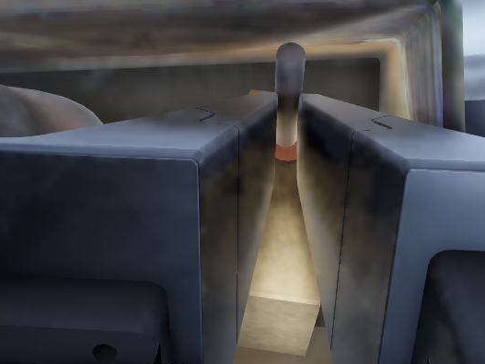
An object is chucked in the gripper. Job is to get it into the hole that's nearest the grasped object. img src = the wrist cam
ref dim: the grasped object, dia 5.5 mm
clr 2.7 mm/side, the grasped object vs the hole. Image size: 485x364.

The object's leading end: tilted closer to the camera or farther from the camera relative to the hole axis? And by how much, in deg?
Farther, 3°
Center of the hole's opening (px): (286, 140)
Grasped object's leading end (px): (285, 137)
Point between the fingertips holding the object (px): (290, 110)
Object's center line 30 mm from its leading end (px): (290, 61)
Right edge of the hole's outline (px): (310, 142)
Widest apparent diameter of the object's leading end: 24 px
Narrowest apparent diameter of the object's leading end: 21 px
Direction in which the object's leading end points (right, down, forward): [0.02, 0.52, 0.85]
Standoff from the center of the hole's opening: 2.1 mm
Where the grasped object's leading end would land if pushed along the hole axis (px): (284, 142)
